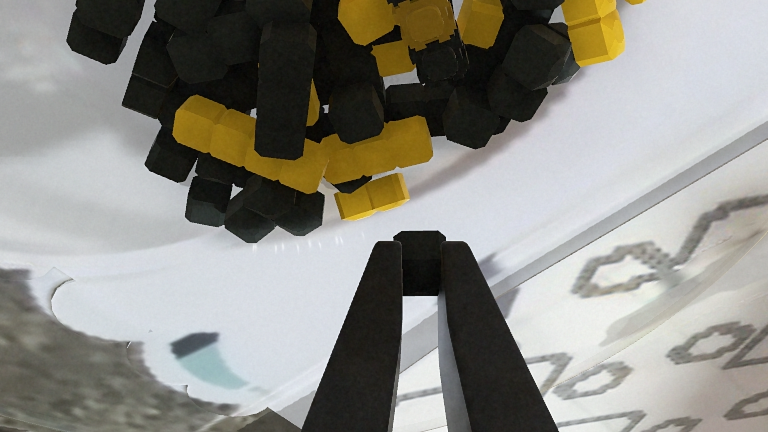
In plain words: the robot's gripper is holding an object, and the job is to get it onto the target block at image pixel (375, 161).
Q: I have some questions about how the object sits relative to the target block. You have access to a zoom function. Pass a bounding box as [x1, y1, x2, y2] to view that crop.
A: [290, 30, 620, 360]
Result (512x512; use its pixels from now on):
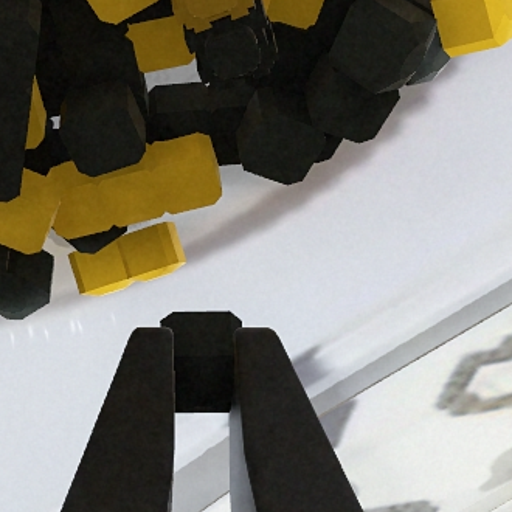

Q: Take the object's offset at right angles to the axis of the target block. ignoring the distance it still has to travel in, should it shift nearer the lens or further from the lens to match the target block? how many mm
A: nearer the lens, 2 mm

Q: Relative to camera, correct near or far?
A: Near

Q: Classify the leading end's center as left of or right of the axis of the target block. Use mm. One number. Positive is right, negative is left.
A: 7

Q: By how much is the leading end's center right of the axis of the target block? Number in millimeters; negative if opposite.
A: 7

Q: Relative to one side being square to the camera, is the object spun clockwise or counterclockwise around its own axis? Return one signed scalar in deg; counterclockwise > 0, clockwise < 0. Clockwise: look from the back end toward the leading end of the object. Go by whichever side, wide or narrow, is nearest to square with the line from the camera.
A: -3
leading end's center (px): (200, 340)
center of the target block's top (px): (133, 203)
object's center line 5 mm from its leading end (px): (202, 375)
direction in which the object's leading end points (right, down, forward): [0.00, -0.67, 0.74]
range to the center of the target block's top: 12.3 cm
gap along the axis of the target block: 22 mm
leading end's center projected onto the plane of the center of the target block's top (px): (188, 213)
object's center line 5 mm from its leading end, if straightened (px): (203, 374)
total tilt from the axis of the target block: 2°
